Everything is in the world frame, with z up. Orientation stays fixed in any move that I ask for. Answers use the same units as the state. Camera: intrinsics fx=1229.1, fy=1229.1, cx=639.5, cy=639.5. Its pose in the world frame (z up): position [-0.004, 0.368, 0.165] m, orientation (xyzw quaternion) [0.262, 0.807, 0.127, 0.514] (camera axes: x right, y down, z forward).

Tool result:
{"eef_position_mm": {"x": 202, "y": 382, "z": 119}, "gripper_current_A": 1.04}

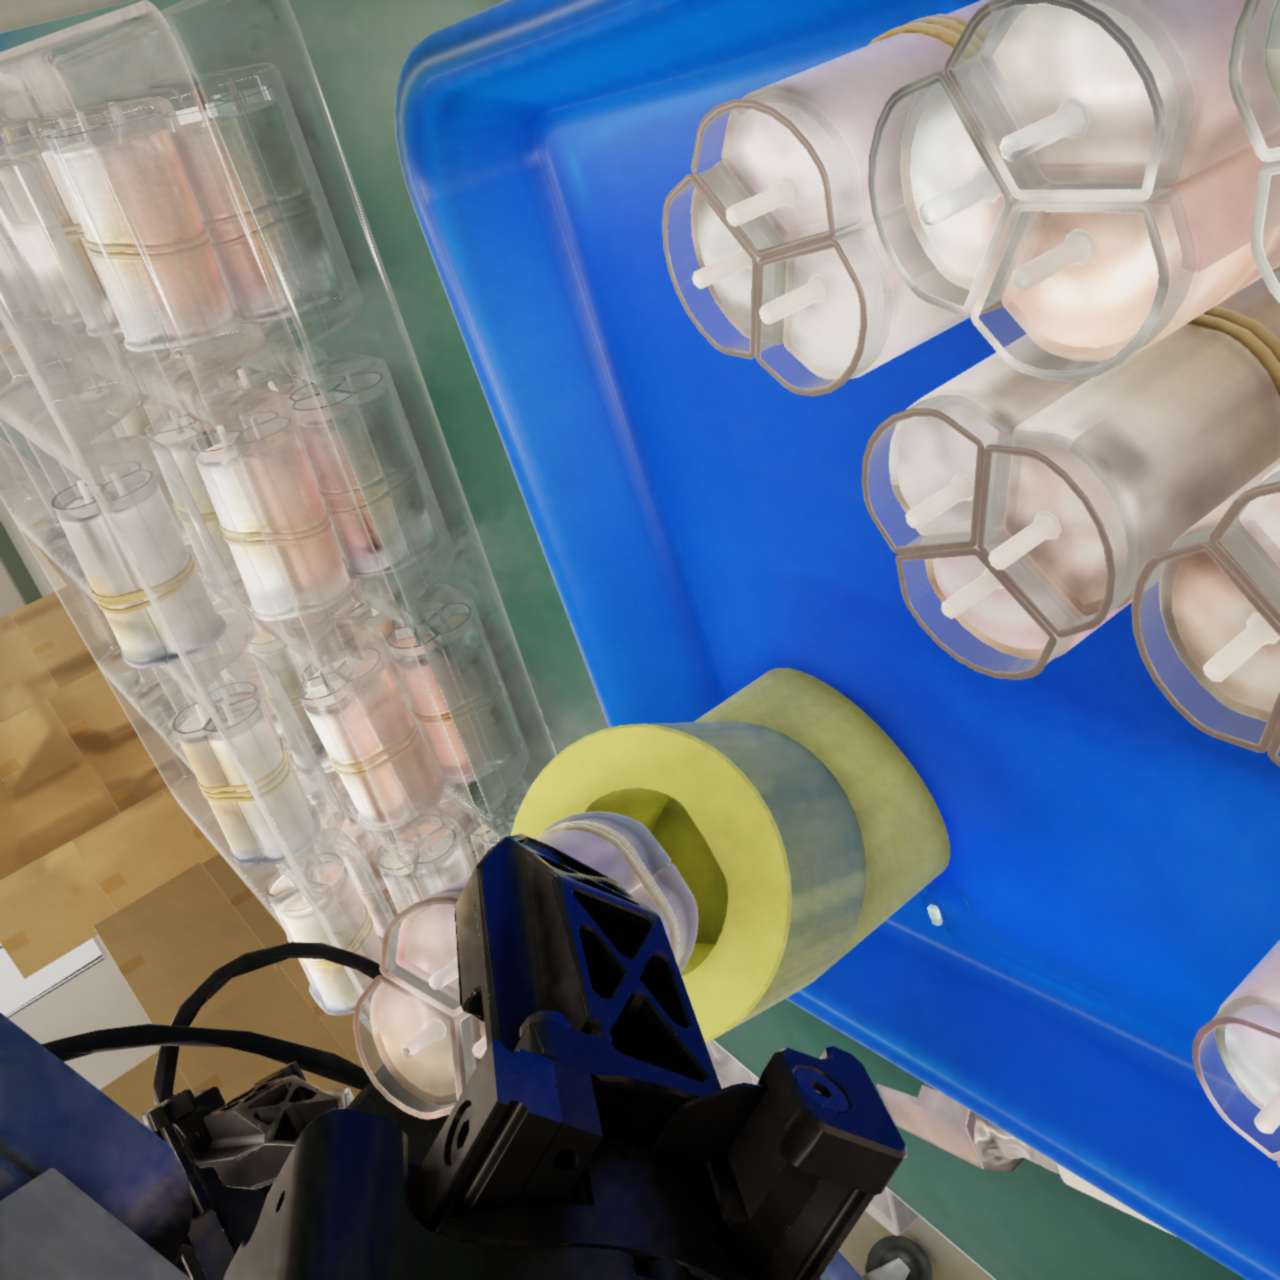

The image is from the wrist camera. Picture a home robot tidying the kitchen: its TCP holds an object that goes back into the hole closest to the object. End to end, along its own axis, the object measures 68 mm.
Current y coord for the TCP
382 mm
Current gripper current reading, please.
1.04 A
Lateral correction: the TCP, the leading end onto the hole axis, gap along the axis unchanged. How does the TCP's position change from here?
{"x": -3, "y": -2, "z": -3}
